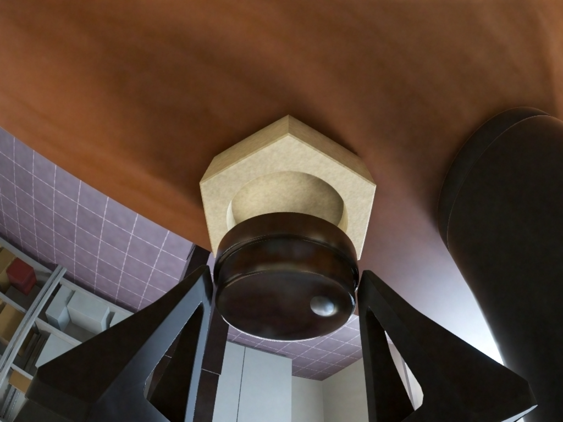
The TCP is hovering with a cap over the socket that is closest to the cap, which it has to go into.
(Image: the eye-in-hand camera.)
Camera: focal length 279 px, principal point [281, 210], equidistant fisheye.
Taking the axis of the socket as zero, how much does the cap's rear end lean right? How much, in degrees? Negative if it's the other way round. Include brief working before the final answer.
Leading end at [286, 267]
20 mm back along its center line: [285, 305]
If it were straight, that would be at [285, 303]
The difference has a component of 0.5 px left
At about 2.56 px/mm, that's 0.5 / 2.56 = 0.2 mm
Its rear end leans asin(0.2 / 20) = 1° that way, so its leading end points right
=> -1
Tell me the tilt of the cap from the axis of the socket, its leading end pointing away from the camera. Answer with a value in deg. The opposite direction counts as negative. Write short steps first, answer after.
If it were straight, the cap would be seen about 46° from end-on
It's seen about 49° from end-on
Its rear end leans 49 - 46 = 3° away from the camera, so its leading end points towards the camera
=> -3
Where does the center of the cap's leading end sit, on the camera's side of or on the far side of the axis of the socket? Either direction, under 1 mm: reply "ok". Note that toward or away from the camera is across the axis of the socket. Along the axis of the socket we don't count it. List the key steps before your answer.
Leading end at [286, 267], socket at [287, 225]
Gap along the axis ≈ 29.9 mm
Pushed straight in, it lands at [287, 226]
Its miss has a component of 0.4 px away from the camera
Scale that way ≈ 1.52 px/mm
Offset = 0.4 / 1.52 = 0.3 mm
=> ok
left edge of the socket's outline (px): [226, 224]
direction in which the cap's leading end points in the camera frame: [0.04, -0.61, 0.79]
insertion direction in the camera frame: [0.03, -0.57, 0.82]
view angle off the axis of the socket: 38°
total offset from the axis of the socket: 0.2 mm
